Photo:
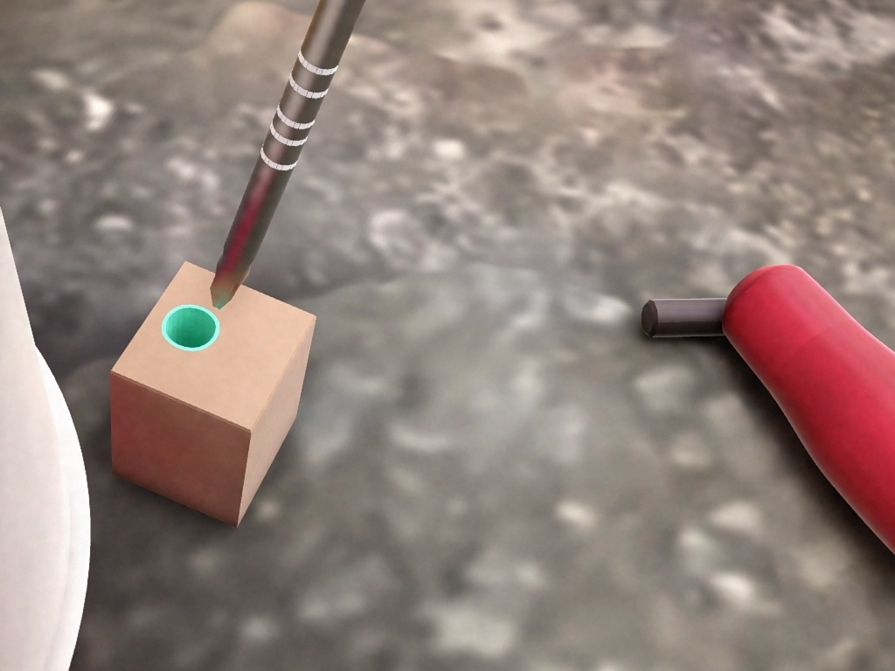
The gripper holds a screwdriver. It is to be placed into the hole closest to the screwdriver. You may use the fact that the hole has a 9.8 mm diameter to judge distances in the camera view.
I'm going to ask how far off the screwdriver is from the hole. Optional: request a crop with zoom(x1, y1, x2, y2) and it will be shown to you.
zoom(130, 180, 330, 380)
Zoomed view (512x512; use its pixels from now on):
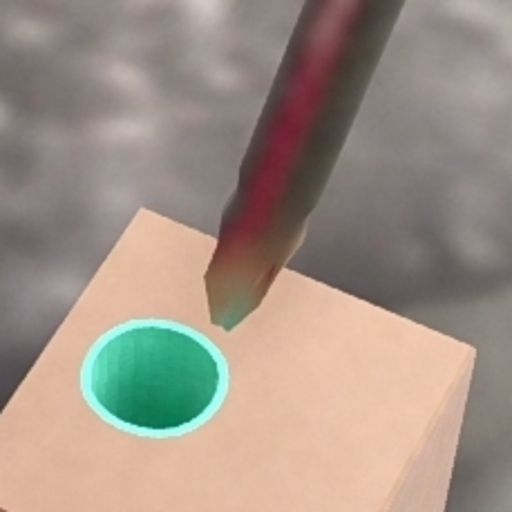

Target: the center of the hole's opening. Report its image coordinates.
(154, 377)

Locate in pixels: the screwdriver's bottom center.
(222, 325)

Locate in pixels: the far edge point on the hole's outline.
(159, 326)

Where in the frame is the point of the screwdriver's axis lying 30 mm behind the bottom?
(324, 75)

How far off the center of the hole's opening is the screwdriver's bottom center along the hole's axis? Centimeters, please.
0.94 cm

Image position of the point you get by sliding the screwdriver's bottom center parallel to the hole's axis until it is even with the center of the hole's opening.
(215, 397)

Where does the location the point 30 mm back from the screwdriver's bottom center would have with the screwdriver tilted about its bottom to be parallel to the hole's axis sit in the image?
(246, 63)

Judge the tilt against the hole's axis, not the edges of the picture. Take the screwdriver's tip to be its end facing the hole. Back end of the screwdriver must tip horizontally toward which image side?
Left

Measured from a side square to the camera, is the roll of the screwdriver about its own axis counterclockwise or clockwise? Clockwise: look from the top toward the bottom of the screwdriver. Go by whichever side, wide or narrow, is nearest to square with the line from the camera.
Clockwise

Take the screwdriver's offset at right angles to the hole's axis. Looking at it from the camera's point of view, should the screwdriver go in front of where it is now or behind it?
behind
